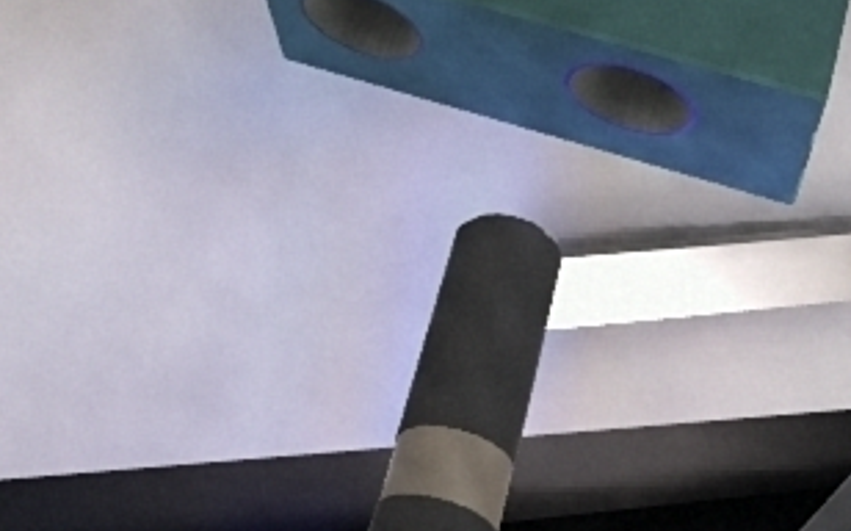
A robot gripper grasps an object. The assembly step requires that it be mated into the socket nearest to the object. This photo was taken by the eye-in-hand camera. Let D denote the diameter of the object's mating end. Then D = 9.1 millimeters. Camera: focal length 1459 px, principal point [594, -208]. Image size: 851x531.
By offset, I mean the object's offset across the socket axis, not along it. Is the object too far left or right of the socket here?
left
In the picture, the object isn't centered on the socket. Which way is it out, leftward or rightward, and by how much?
Leftward, 6 mm
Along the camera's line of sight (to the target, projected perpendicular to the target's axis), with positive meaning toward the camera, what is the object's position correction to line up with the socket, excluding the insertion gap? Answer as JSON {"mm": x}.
{"mm": 2}
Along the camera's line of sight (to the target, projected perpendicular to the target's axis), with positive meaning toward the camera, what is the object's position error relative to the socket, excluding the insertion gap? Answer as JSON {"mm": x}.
{"mm": -2}
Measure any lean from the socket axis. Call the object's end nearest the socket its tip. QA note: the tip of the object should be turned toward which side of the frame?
Right
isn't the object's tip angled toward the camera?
no
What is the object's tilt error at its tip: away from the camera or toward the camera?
The tip is off by 10.1° away from the camera.
